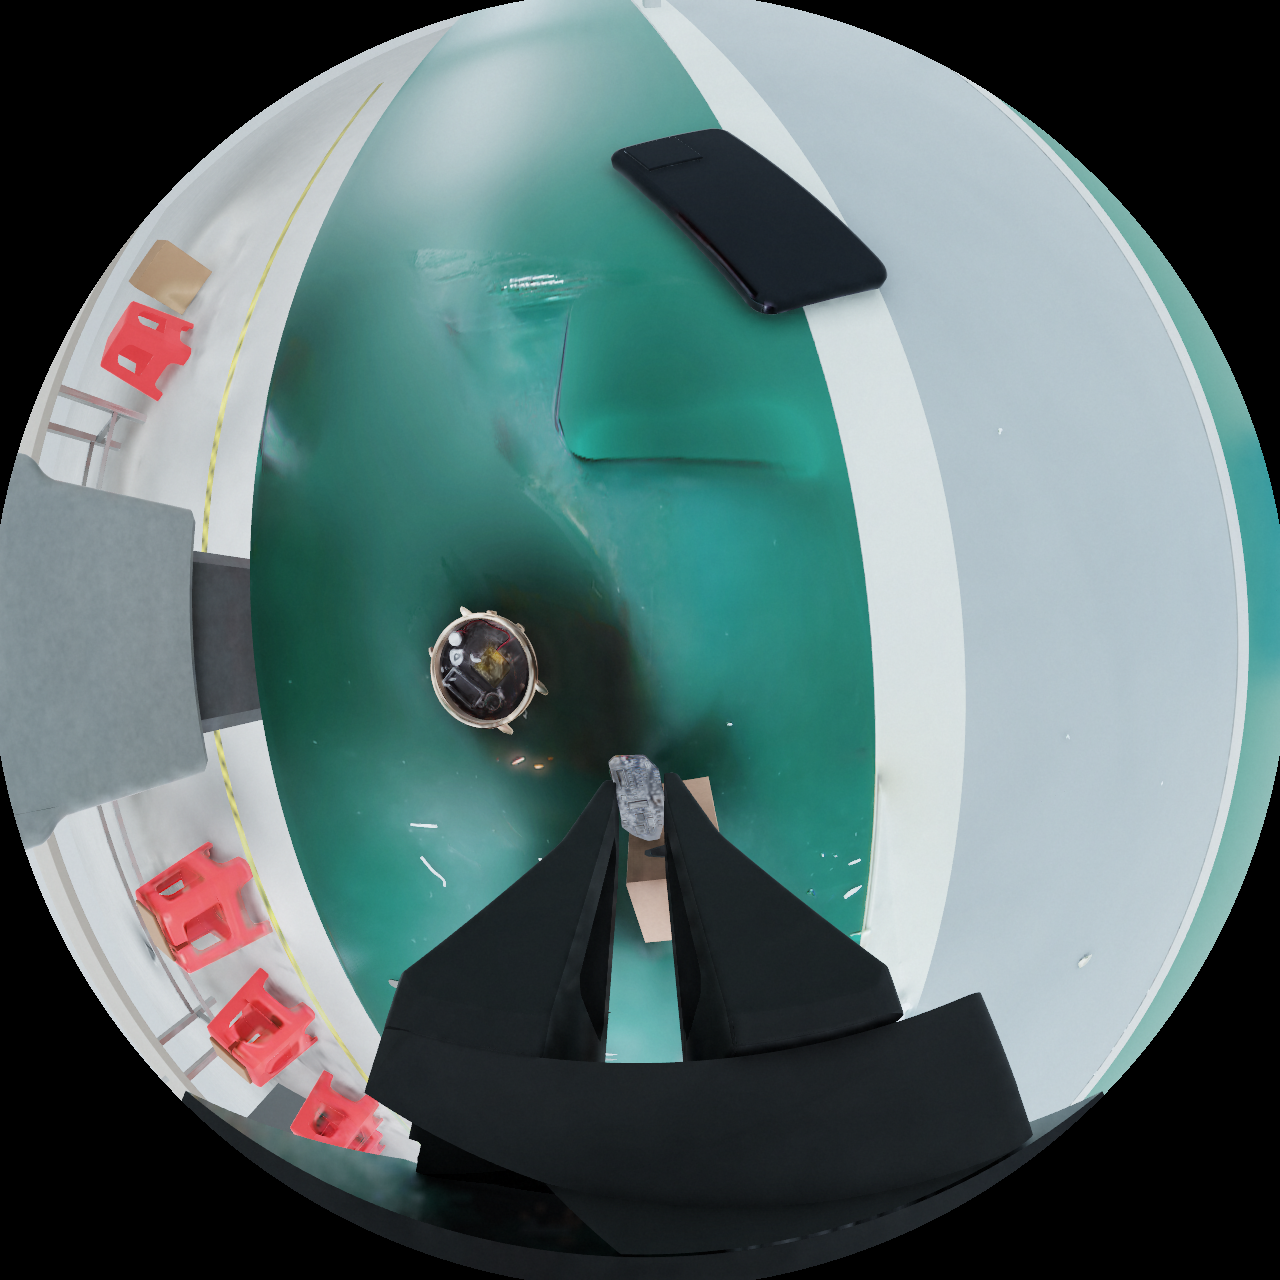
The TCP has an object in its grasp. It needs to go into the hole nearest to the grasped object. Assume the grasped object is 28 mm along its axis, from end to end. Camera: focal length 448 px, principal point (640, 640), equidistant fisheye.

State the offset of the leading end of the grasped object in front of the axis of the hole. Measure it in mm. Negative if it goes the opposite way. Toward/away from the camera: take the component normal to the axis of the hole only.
-1

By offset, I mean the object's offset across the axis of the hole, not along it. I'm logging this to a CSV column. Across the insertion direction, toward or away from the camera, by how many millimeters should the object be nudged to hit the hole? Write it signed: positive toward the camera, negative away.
1

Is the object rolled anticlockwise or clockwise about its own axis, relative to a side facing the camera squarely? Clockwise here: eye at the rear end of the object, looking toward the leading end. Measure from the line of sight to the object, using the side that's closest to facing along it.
Clockwise

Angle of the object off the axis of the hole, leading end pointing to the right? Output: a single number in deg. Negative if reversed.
1

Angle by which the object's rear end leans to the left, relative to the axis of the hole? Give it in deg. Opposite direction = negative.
1
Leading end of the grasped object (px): (651, 839)
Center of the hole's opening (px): (676, 849)
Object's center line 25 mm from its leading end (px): (631, 765)
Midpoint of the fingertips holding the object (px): (640, 795)
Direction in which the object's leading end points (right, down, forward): [0.20, 0.93, 0.30]
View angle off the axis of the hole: 45°
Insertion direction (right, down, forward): [0.18, 0.94, 0.30]
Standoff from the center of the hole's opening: 5 mm
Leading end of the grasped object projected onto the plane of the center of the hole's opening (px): (654, 851)
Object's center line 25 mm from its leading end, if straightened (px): (633, 765)
